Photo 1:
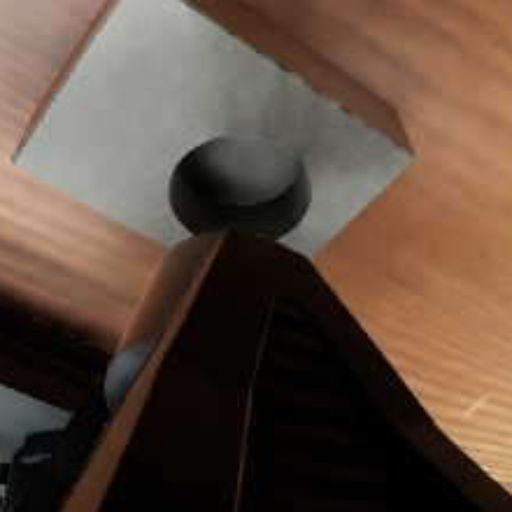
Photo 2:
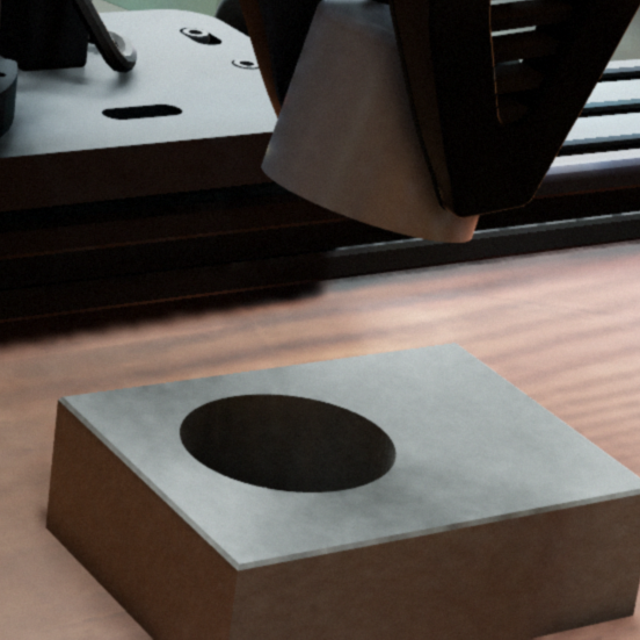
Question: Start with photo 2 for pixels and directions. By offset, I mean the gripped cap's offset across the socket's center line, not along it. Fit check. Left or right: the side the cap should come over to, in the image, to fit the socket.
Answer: Left

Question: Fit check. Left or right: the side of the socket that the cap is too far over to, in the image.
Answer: Right

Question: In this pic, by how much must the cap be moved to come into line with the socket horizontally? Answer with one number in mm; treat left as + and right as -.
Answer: +7 mm

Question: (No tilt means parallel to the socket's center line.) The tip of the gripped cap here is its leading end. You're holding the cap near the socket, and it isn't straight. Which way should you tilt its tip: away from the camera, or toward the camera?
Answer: away

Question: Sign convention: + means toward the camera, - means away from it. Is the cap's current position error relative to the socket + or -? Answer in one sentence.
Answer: The error is +.

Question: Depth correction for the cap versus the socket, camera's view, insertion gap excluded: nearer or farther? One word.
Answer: farther

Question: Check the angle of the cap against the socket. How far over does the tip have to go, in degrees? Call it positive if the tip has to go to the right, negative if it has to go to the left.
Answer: +11°

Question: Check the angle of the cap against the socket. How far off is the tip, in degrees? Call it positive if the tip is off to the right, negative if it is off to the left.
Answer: -11°

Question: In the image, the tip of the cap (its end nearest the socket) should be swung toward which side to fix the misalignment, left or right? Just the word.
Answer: right
